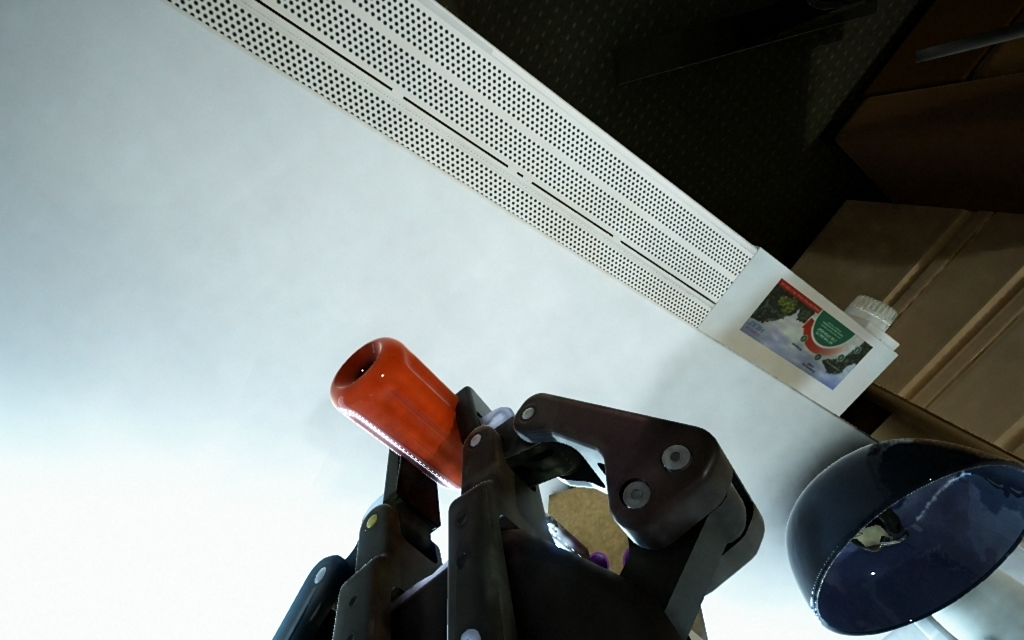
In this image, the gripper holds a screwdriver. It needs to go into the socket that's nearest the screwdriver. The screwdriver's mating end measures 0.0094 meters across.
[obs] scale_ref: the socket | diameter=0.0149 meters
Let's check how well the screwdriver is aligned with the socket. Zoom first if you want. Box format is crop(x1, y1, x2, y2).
crop(530, 500, 630, 600)
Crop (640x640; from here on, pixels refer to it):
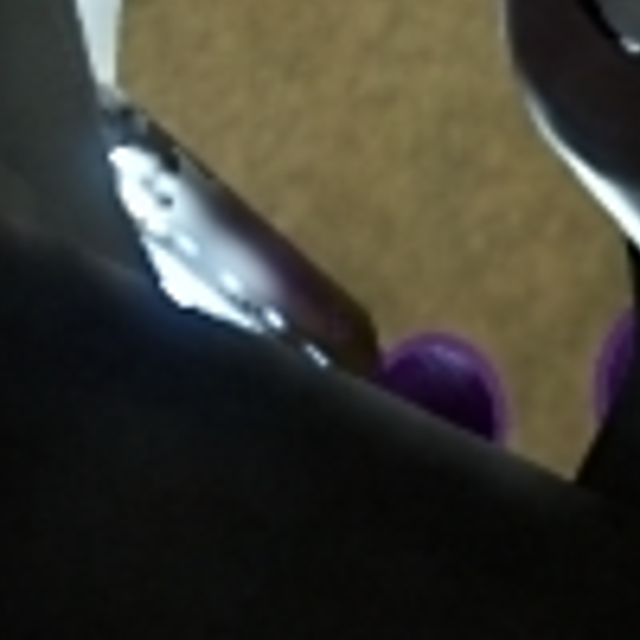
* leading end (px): (383, 395)
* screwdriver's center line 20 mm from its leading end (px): (289, 315)
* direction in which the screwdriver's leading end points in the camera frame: [0.52, 0.68, 0.51]
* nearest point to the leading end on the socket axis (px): (388, 404)
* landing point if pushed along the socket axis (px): (421, 425)
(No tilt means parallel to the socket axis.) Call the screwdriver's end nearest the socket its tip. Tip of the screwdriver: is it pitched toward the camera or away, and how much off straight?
Away, 9°
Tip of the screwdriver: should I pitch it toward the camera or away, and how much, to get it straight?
Toward, 9°
